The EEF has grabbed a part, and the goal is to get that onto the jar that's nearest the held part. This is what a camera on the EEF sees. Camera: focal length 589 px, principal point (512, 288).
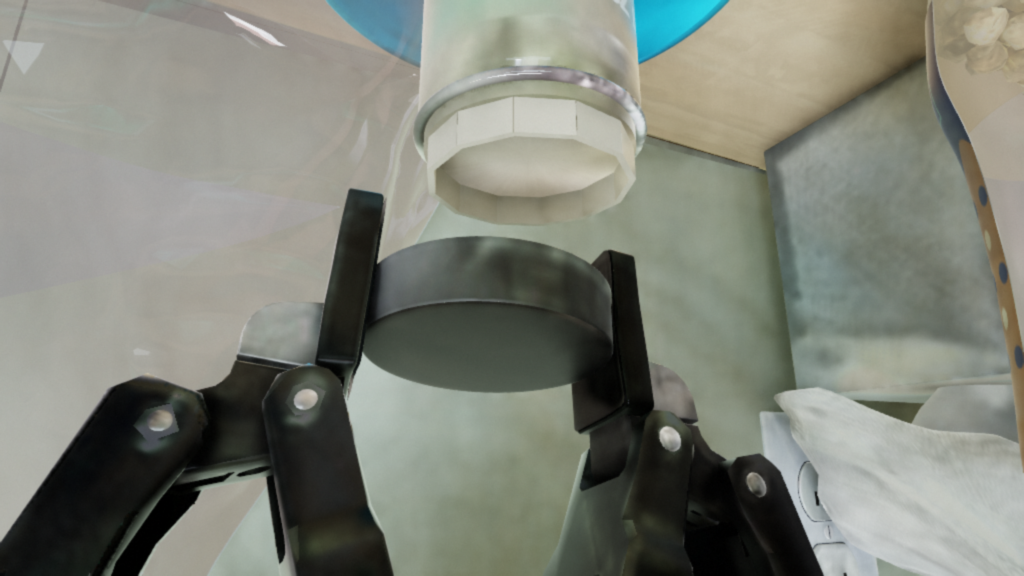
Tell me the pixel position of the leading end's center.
(489, 299)

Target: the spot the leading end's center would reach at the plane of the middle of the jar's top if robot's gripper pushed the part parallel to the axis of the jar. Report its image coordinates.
(490, 195)

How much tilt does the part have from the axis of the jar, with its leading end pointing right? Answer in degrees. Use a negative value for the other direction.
1

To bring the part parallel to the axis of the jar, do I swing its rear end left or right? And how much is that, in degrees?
right, 1°

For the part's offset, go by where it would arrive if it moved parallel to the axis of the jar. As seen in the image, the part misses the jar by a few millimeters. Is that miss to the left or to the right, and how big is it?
To the left, 8.5 mm

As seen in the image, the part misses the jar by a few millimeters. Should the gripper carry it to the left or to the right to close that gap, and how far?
To the right, 8.5 mm

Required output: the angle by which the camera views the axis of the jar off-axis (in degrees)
64°

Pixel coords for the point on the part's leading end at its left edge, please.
(368, 297)

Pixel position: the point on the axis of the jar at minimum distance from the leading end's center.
(530, 294)

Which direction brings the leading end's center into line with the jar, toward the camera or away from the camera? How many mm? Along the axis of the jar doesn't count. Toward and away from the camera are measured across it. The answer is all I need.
toward, 4.2 mm

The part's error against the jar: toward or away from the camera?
Away

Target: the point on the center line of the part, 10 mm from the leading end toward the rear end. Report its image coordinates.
(487, 345)

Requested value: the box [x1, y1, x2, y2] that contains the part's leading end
[366, 235, 610, 344]

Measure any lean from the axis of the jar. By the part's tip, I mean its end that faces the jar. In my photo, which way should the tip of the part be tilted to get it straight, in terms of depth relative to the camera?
Toward the camera

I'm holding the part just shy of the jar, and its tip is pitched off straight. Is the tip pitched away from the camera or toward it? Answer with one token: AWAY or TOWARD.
AWAY

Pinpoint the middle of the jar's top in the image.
(529, 187)
